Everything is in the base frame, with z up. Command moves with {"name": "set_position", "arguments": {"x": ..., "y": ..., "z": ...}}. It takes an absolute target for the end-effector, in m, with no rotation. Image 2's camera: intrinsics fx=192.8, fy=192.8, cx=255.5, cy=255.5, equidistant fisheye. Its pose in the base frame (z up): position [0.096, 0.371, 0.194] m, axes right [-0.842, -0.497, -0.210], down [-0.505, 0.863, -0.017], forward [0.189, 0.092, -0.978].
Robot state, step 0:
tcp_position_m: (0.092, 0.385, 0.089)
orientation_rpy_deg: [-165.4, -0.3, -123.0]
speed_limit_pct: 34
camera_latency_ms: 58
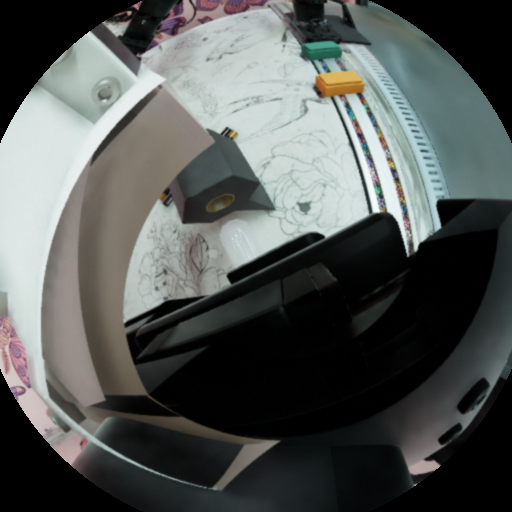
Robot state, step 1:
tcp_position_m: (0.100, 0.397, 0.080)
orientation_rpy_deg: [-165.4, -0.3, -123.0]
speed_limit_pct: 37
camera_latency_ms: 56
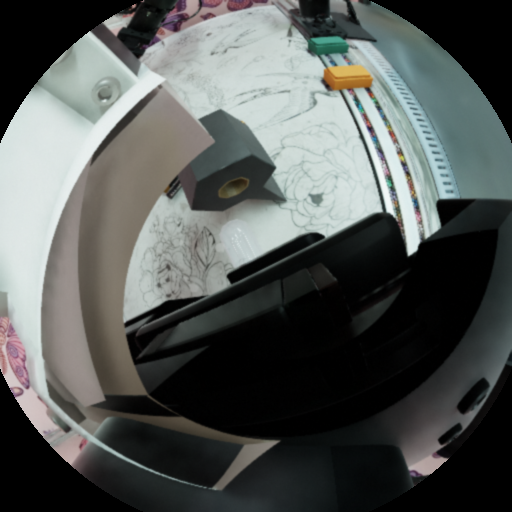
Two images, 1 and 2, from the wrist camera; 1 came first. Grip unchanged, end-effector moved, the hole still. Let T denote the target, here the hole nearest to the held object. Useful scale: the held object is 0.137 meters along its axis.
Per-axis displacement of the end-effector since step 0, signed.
(0.008, 0.012, -0.009)
